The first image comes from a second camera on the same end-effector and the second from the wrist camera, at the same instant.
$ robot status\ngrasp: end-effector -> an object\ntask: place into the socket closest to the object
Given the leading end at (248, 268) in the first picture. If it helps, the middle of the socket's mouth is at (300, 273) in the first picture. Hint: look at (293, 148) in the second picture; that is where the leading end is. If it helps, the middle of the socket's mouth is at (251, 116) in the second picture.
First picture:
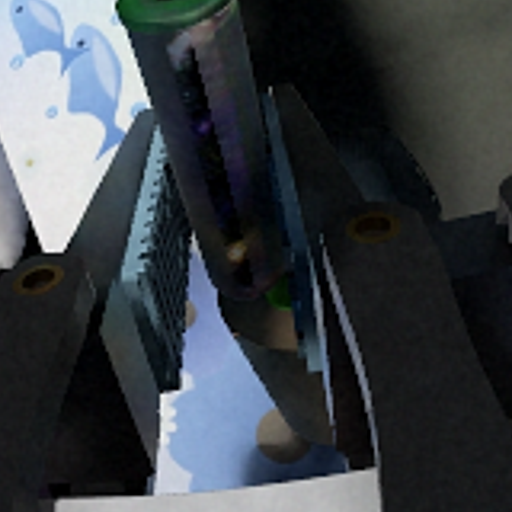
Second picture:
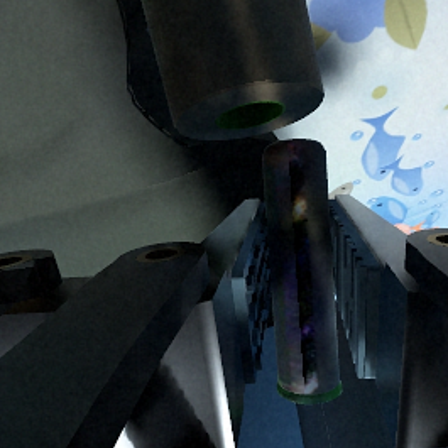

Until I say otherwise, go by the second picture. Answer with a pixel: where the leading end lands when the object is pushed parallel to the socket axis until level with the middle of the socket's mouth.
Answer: (283, 102)
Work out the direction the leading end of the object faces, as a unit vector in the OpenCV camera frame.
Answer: [-0.05, -1.00, -0.07]
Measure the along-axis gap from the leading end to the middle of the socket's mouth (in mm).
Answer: 12.2 mm
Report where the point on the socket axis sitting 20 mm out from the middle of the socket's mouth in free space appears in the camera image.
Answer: (267, 185)
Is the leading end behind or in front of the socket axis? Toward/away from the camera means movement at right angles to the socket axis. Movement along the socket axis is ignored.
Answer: in front
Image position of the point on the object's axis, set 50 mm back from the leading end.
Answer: (302, 325)
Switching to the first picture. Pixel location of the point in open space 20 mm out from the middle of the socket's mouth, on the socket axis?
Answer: (277, 218)
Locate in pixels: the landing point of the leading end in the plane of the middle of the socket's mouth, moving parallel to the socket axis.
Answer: (263, 299)
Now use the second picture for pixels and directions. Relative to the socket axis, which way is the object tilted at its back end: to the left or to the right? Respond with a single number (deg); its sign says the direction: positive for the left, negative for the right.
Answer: 10
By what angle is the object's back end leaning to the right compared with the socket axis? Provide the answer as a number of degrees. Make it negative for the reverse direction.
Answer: -10
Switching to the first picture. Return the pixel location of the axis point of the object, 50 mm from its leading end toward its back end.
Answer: (205, 89)
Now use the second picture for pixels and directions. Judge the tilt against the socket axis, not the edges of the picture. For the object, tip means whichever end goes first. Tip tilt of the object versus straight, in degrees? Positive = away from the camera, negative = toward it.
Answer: +4°
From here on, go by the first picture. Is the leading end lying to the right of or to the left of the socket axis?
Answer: left
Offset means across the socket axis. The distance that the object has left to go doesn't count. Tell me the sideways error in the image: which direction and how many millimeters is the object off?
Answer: Left, 10.6 mm
